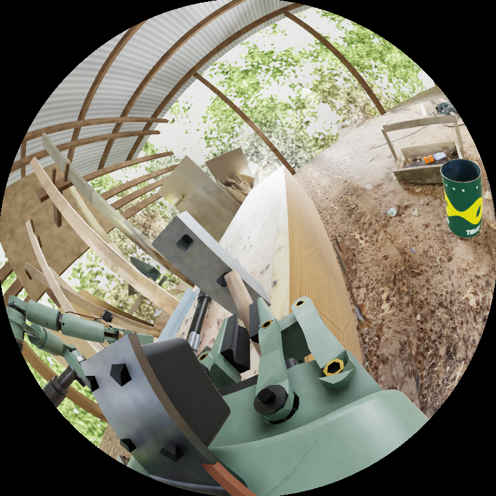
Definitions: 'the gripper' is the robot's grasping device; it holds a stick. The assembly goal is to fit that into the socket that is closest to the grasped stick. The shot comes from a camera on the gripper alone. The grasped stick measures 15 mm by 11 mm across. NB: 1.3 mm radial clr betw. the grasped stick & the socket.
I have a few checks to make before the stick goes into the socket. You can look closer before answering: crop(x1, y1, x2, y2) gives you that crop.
crop(200, 240, 300, 340)
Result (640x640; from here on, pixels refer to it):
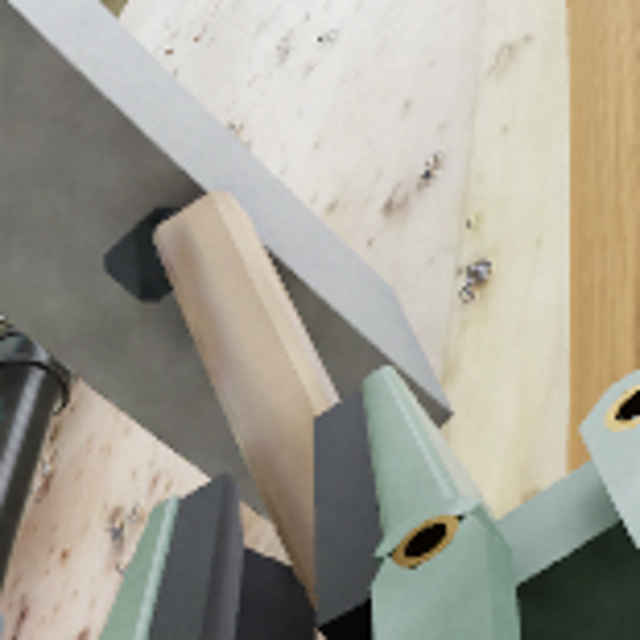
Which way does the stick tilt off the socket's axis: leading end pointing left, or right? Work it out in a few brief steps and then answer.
Leading end at (199, 225)
30 mm back along its center line: (261, 362)
If it were straight, that would be at (217, 316)
The difference has a component of 39.5 px right
At about 6.73 px/mm, that's 39.5 / 6.73 = 5.9 mm
Its back end leans asin(5.9 / 30) = 11° that way, so its leading end points left
Answer: left
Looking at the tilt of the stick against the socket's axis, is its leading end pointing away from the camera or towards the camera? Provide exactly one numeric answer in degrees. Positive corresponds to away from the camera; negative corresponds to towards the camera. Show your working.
Leading end at (199, 225)
30 mm back along its center line: (261, 362)
If it were straight, that would be at (217, 316)
The difference has a component of 61.6 px away from the camera
At about 5.66 px/mm, that's 61.6 / 5.66 = 10.9 mm
Its back end leans asin(10.9 / 30) = 21° that way, so its leading end points towards the camera
Answer: -21
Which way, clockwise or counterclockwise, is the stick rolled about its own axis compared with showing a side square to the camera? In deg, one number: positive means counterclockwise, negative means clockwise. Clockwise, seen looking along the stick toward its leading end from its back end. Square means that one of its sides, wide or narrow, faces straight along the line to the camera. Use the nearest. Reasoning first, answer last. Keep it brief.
Across its leading end, its midline runs from (163, 249) to (236, 201)
Square to the camera, that would run from (159, 243) to (240, 207)
So it's rolled about 14° counterclockwise
Answer: 14
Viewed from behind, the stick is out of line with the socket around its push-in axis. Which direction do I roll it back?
Counterclockwise
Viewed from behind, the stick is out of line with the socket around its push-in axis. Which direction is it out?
Clockwise
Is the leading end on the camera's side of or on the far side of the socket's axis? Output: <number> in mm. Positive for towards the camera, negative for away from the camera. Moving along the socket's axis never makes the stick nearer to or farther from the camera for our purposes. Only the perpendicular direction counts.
6.2
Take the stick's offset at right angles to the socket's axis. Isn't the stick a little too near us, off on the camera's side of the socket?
Yes
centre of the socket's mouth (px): (157, 255)
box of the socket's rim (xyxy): [94, 197, 220, 309]
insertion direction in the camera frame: [-0.17, -0.29, 0.94]
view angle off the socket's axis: 28 degrees
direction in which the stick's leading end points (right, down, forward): [-0.37, -0.59, 0.72]
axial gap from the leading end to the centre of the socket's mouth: 3.3 mm
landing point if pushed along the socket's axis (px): (198, 217)
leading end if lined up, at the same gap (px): (158, 264)
